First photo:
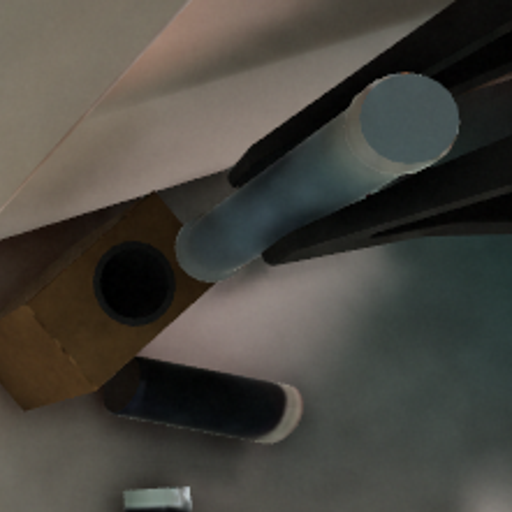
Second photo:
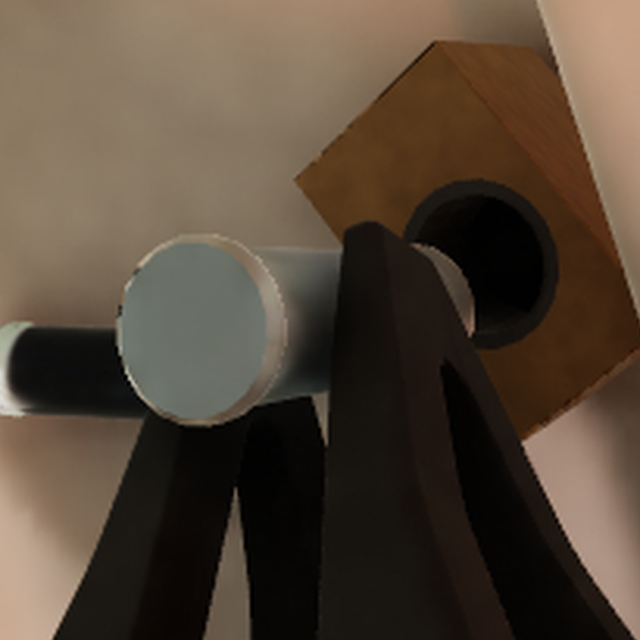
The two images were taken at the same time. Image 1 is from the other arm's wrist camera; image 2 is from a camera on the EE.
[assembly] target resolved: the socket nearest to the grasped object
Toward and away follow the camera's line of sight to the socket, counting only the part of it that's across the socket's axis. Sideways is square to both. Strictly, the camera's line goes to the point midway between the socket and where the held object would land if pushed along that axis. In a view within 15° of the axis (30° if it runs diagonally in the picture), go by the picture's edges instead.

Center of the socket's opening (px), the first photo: (134, 283)
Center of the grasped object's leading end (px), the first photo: (209, 249)
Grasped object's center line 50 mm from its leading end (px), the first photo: (407, 119)
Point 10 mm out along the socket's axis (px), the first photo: (160, 270)
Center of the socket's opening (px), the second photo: (476, 264)
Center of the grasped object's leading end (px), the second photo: (412, 312)
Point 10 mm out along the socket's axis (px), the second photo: (447, 273)
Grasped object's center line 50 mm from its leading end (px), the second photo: (192, 329)
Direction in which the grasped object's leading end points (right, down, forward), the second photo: [0.45, 0.12, 0.88]
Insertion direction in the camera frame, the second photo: [0.49, -0.01, 0.87]
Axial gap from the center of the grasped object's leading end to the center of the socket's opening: 22.5 mm
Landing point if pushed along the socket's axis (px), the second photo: (481, 286)
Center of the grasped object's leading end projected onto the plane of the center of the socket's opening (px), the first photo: (145, 281)
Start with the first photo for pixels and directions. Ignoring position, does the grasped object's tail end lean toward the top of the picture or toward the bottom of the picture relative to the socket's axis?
Up
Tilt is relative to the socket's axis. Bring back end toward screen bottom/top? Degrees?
Toward screen bottom, 5°
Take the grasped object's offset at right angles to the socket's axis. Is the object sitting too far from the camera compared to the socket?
Yes
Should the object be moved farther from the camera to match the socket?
No
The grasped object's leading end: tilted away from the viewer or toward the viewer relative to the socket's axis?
Away
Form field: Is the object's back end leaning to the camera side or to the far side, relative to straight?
The back end leans 5° to the camera side.
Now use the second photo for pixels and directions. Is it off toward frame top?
No
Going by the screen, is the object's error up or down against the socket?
The error is down on the screen.
